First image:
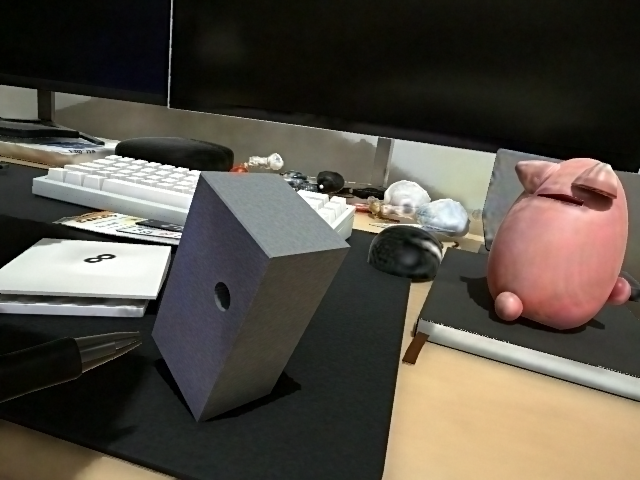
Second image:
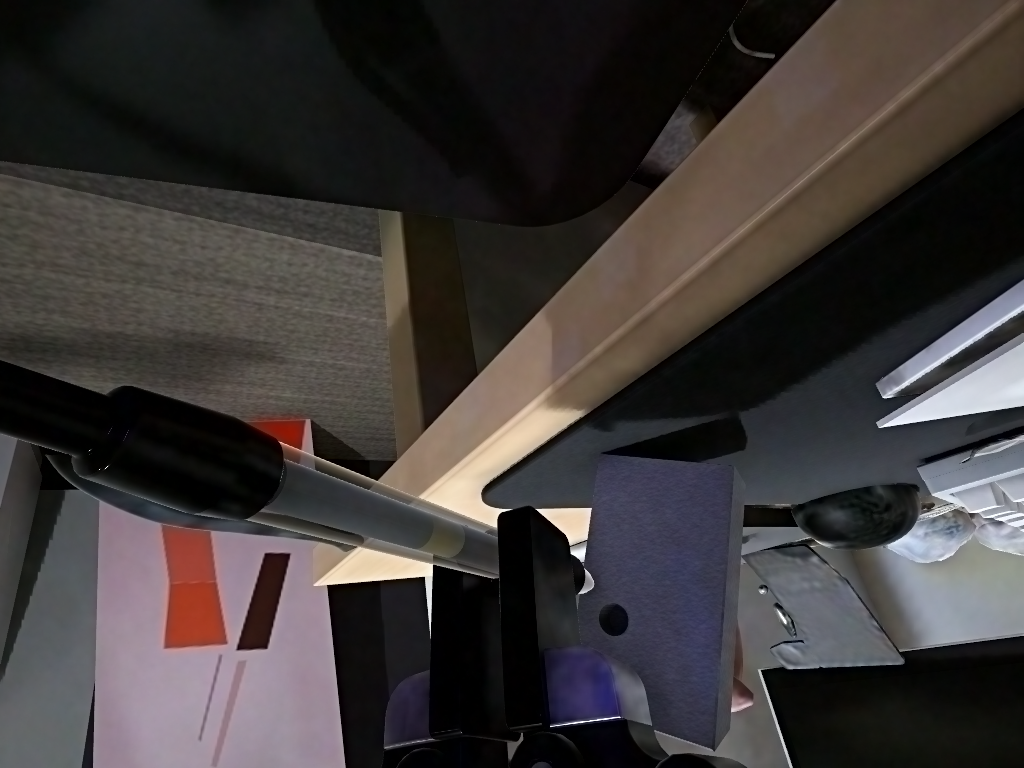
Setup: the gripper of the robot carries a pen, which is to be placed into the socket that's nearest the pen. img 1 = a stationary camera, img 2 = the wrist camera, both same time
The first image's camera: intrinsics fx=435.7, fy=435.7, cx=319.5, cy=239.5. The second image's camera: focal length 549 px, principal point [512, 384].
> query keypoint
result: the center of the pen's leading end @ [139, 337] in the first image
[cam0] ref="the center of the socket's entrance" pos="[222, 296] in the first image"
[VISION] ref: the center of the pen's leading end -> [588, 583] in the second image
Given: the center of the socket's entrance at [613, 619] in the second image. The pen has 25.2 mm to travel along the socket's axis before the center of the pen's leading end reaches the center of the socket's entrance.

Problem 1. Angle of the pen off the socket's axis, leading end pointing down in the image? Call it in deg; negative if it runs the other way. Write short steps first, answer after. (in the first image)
Leading end at [139, 337]
30 mm back along its center line: [18, 372]
If it were straight, that would be at [18, 366]
The difference has a component of 6.6 px down in the image
At about 4.08 px/mm, that's 6.6 / 4.08 = 1.6 mm
Its tail end leans asin(1.6 / 30) = 3° that way, so its leading end points up in the image
=> -3

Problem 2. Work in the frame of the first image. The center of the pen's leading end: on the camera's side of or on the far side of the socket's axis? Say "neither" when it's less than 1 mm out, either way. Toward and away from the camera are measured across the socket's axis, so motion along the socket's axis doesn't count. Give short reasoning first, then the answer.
The first image: leading end at [139, 337], socket at [222, 296]
The second image: leading end at [588, 583], socket at [613, 619]
Let g be the gap along the axis, d the offset away from the first image's camera, and s the offset downward in the first image
s ≈ 7.0 mm
In the first image it looks 25.3 mm out along the axis: 0.86 g + 0.51 d - 0.01 s = 25.3
In the second image it looks 5.8 mm out along the axis: 0.3 g - 0.78 d + 0.54 s = 5.8
Solving: g = 25.3 mm, d = 7.1 mm
=> Far side

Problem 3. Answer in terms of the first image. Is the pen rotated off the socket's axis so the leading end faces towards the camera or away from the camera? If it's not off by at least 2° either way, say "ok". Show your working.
If it were straight, the pen would be seen about 69° from end-on
It's seen about 72° from end-on
Its tail end leans 72 - 69 = 3° away from the camera, so its leading end points towards the camera
=> Towards
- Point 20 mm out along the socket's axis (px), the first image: [162, 308]
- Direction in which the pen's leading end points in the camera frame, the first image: [0.73, -0.14, 0.67]
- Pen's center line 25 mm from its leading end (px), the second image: [554, 572]
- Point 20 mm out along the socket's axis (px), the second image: [592, 621]
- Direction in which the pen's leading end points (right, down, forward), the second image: [0.45, 0.40, 0.80]
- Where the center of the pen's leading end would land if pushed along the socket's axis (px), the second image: [614, 585]
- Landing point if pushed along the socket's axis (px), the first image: [214, 320]
